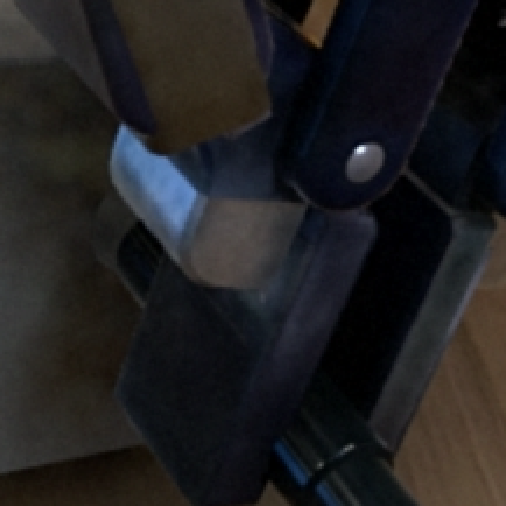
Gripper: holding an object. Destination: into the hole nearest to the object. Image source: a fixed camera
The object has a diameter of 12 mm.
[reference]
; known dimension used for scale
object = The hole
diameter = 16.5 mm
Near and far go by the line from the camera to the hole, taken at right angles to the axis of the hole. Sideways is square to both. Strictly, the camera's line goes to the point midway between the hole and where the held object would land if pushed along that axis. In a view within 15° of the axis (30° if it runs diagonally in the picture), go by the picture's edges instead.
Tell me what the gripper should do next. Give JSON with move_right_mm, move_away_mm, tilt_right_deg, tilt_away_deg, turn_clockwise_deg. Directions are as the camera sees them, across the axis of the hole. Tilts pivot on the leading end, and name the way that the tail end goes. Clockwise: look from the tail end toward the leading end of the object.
{"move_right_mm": 1.4, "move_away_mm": 0.6, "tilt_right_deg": -1, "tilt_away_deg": 0, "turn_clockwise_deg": 0}
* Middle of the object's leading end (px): [159, 248]
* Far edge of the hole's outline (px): [182, 259]
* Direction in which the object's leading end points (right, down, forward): [-0.53, -0.61, 0.58]
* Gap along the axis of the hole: 5 mm
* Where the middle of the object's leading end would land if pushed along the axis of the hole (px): [142, 225]
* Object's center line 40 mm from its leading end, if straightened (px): [321, 461]
